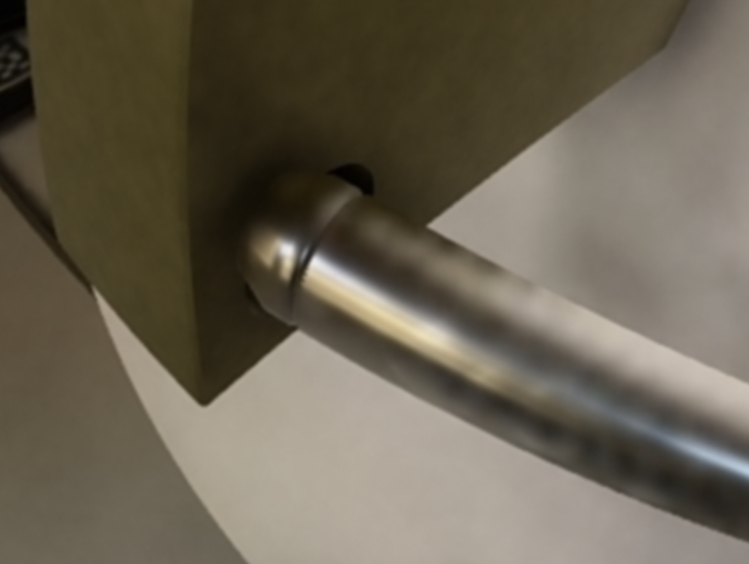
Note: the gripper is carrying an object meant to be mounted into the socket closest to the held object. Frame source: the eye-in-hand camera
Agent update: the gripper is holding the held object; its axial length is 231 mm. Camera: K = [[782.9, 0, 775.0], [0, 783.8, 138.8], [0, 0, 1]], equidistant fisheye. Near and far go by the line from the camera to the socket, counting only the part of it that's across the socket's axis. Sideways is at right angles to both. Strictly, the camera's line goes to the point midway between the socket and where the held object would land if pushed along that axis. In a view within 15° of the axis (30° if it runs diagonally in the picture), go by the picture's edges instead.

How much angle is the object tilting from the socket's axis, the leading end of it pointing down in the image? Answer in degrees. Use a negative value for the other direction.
7.4
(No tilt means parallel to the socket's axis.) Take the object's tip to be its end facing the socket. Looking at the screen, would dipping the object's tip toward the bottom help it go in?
No
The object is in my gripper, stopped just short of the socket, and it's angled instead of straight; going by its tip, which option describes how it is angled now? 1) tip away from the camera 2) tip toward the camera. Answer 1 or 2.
2
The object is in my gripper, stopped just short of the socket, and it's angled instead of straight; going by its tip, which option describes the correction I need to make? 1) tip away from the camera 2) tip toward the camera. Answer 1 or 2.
1
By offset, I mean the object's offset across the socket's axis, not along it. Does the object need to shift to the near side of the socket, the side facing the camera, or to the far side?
far
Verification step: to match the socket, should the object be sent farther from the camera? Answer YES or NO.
YES
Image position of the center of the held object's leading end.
[259, 214]
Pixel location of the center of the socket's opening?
[312, 241]
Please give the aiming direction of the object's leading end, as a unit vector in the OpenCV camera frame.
[-0.87, -0.48, -0.11]
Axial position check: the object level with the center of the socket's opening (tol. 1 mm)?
Yes
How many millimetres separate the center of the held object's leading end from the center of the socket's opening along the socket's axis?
0.3 mm
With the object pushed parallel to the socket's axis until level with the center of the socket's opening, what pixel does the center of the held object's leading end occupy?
[256, 211]
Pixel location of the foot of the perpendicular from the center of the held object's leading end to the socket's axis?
[315, 244]
